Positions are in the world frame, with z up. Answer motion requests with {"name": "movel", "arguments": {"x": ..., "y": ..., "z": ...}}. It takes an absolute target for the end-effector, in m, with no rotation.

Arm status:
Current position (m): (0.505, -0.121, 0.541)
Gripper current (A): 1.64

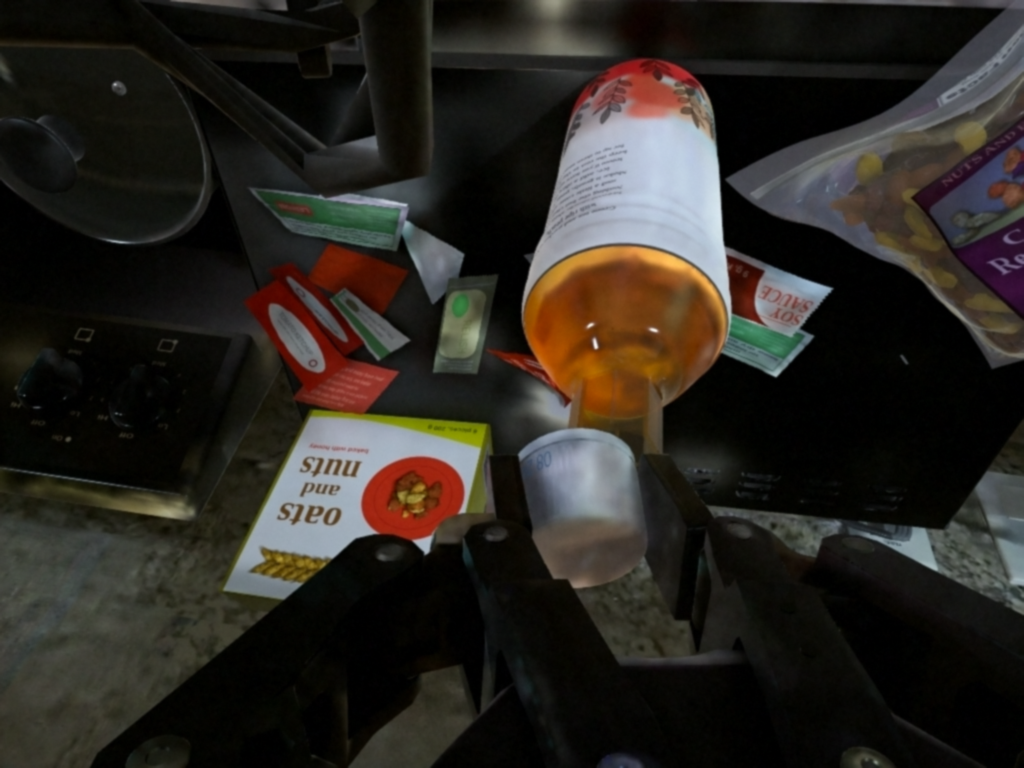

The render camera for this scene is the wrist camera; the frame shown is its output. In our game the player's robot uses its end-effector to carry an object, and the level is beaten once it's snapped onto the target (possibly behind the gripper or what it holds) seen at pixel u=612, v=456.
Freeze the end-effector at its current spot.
{"name": "movel", "arguments": {"x": 0.505, "y": -0.121, "z": 0.541}}

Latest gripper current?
1.64 A

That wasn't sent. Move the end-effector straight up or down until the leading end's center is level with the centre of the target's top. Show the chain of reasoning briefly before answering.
Now at (0.505, -0.121, 0.541)
Move by (0.000, 0.000, -0.012)
x: 0.505 + 0.000 = 0.505
y: -0.121 + 0.000 = -0.121
z: 0.541 - 0.012 = 0.529
So: {"name": "movel", "arguments": {"x": 0.505, "y": -0.121, "z": 0.529}}
